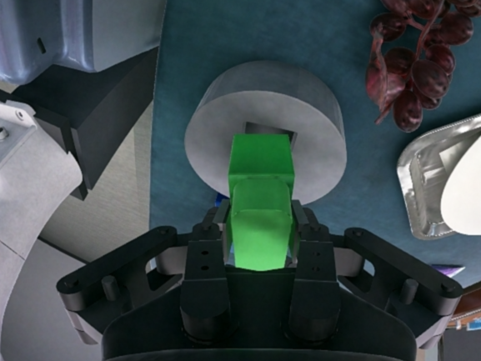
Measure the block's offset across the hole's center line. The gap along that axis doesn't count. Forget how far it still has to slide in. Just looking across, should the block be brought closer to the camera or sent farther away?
farther away
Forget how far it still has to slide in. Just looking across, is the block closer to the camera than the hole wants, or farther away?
closer
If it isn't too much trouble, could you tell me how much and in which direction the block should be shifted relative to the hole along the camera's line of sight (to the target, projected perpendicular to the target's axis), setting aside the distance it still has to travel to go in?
1.6 mm away from the camera
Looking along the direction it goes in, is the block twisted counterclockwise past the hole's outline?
Yes.
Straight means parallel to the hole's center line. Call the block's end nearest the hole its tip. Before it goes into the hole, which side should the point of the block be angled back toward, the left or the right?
It should be angled back toward the right.
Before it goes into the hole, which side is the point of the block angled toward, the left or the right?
It's angled toward the left.
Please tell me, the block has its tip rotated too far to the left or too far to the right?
Too far to the left.
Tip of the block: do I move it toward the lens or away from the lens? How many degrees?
Toward the lens, 10°
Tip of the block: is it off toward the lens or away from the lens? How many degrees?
Away from the lens, 10°
